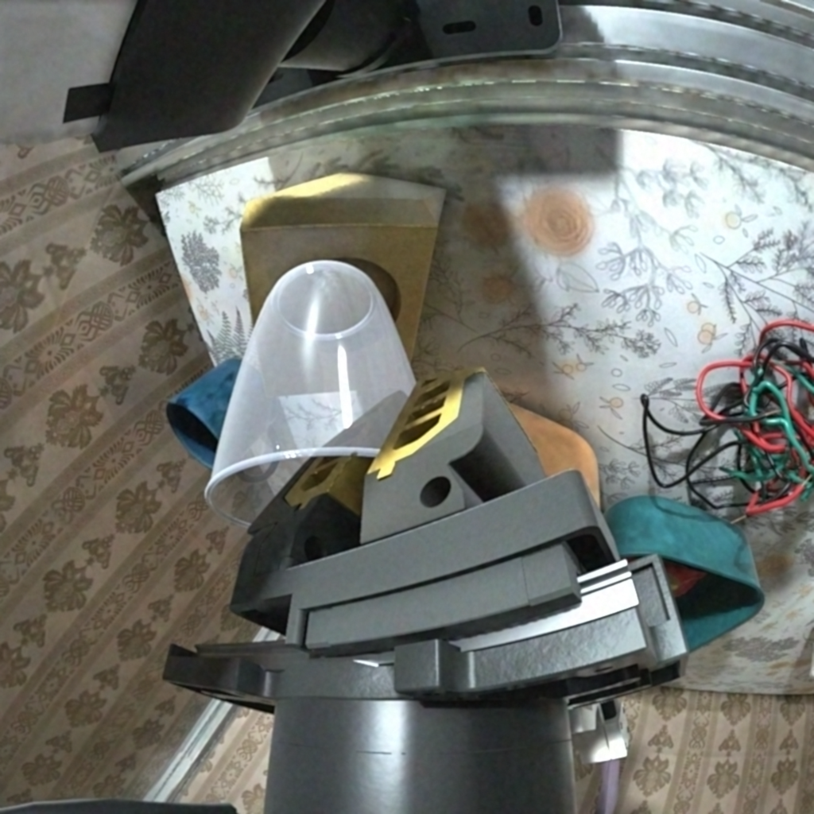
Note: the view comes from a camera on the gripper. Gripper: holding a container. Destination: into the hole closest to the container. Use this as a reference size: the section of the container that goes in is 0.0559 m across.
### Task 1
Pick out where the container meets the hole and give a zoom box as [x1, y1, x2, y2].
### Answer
[140, 180, 490, 530]
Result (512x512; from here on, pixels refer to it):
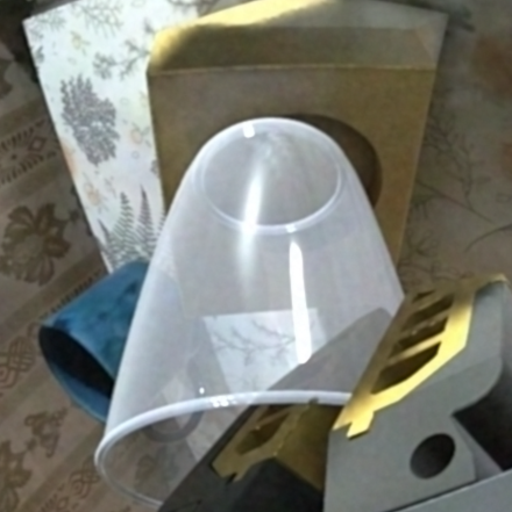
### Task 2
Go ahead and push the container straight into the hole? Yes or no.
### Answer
No. Tilt the container's rear end 4.1° right and 5.7° towards the camera, pivoting on its leading end. Shift the container 7.5 mm right and 9.0 mm away from the camera. Then push it straight in.
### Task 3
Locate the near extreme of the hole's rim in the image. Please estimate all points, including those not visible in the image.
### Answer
(287, 113)
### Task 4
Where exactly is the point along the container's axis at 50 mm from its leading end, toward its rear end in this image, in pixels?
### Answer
(271, 309)
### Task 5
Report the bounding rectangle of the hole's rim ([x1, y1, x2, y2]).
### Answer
[206, 113, 382, 253]
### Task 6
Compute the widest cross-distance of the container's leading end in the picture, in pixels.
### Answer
157 px
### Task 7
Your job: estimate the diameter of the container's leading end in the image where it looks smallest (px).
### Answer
114 px
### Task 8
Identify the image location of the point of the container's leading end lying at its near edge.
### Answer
(261, 116)
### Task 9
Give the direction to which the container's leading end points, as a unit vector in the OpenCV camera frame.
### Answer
[-0.13, -0.85, 0.52]
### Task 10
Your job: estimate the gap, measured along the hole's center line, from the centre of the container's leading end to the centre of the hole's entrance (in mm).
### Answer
4.2 mm
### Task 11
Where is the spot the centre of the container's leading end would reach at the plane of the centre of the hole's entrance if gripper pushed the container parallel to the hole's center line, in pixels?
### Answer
(269, 170)
